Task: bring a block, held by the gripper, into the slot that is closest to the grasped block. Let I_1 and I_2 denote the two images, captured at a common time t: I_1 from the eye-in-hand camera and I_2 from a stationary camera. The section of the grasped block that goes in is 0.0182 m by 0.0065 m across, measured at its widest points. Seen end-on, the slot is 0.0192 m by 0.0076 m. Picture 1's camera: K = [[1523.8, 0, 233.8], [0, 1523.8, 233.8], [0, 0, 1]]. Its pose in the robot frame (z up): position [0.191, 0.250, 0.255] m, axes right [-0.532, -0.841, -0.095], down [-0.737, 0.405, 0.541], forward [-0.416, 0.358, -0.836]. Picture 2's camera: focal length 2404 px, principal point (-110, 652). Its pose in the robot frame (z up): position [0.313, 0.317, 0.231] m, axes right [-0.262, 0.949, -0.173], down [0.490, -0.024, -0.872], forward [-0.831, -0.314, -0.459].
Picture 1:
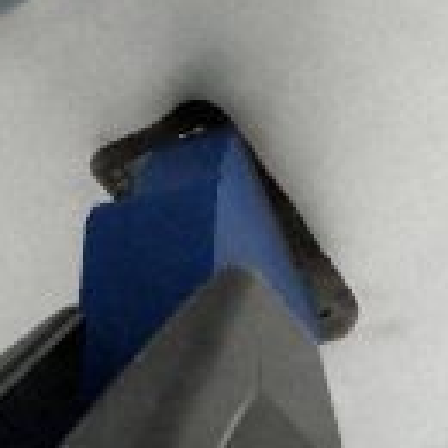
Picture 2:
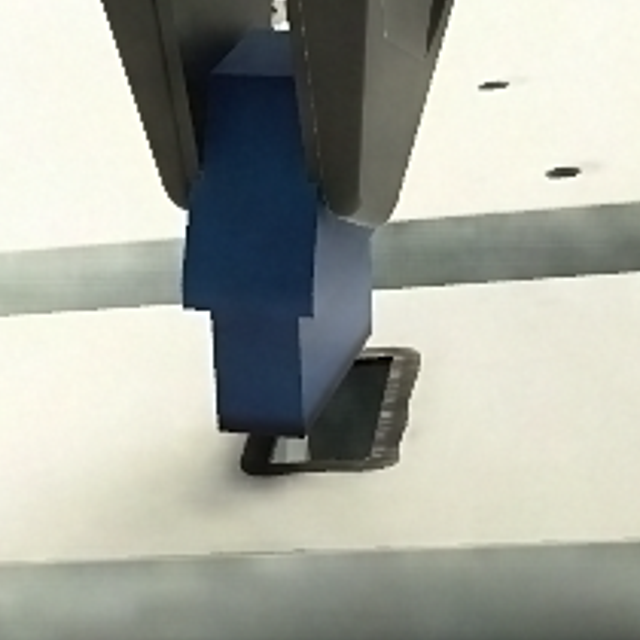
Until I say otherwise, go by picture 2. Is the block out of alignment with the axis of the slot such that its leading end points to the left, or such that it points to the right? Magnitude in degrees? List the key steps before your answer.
Leading end at (297, 380)
20 mm back along its center line: (286, 125)
If it were straight, that would be at (270, 122)
The difference has a component of 14.9 px to the right
At about 14.28 px/mm, that's 14.9 / 14.28 = 1.0 mm
Its back end leans asin(1.0 / 20) = 3° that way, so its leading end points to the left
Answer: Left, 3°
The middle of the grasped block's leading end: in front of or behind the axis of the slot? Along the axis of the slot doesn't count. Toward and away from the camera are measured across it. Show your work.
Picture 2: leading end at (297, 380), slot at (332, 407)
Picture 1: leading end at (240, 237), slot at (228, 241)
Let g be the gap along the axis, d the offset away from picture 2's camera, and s the offset to the right in picture 2
s ≈ -2.4 mm
In picture 2 it looks 2.3 mm out along the axis: 0.92 g + 0.39 d = 2.3
In picture 1 it looks 0.8 mm across the axis (right is positive): 0.76 d - 0.65 s = 0.8
Solving: g = 2.9 mm, d = -1.0 mm
Answer: In front
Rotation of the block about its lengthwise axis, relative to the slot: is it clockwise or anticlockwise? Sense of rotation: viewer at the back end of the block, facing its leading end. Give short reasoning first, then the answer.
Across its leading end, its midline runs from (256, 377) to (339, 383)
Matched to the slot, that would run from (254, 380) to (341, 380)
So it's rolled about 10° clockwise
Answer: Clockwise
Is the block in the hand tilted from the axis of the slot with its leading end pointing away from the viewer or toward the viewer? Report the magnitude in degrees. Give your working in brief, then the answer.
If it were straight, the block would be seen about 68° from end-on
It's seen about 64° from end-on
Its back end leans 68 - 64 = 4° toward the viewer, so its leading end points away from the viewer
Answer: Away, 4°
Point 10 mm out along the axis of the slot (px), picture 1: (214, 318)
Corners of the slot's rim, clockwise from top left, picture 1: (117, 167), (202, 123), (335, 312), (252, 348)
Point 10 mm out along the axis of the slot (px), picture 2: (320, 284)
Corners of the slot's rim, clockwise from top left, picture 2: (297, 361), (394, 355), (371, 458), (266, 463)
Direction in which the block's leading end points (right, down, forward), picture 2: [0.13, 0.85, 0.52]
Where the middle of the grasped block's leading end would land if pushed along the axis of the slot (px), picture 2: (301, 416)
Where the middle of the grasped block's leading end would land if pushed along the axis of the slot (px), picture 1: (244, 216)
